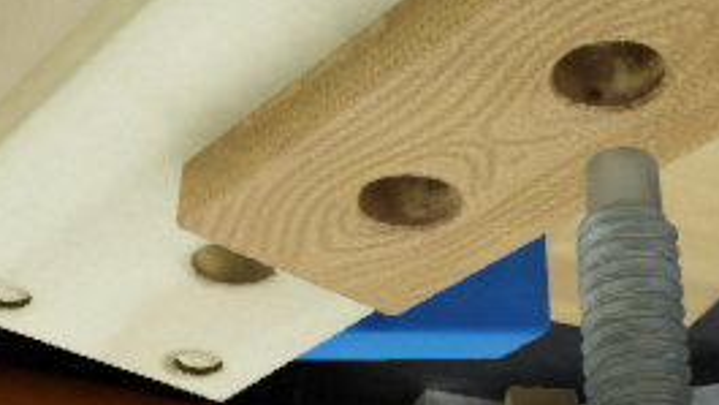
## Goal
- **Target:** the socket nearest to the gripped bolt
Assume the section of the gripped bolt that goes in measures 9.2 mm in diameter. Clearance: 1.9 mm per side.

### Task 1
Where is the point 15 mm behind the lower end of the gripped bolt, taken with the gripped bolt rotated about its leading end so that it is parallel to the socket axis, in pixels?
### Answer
x=630, y=279
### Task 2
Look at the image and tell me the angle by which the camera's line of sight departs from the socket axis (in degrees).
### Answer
53
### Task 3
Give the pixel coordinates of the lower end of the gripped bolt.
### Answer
x=620, y=165
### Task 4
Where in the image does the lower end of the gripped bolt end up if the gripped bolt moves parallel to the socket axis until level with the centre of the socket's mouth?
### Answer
x=613, y=86
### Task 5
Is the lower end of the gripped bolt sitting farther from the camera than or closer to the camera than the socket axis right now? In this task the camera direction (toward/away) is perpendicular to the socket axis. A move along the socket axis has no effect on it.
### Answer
farther
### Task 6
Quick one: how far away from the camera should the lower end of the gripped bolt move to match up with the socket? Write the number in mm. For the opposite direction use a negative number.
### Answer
-1.8
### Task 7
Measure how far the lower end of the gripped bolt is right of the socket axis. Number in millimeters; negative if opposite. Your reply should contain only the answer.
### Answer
0.4
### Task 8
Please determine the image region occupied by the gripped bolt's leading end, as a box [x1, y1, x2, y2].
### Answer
[583, 144, 658, 185]
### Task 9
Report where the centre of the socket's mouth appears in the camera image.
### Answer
x=609, y=77
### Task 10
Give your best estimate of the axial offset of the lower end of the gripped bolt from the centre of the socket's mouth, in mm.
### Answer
11.2
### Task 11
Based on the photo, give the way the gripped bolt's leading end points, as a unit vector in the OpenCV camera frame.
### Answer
[0.04, -0.83, 0.55]
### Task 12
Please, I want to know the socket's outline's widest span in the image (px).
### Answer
114
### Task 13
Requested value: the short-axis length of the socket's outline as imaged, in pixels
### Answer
66
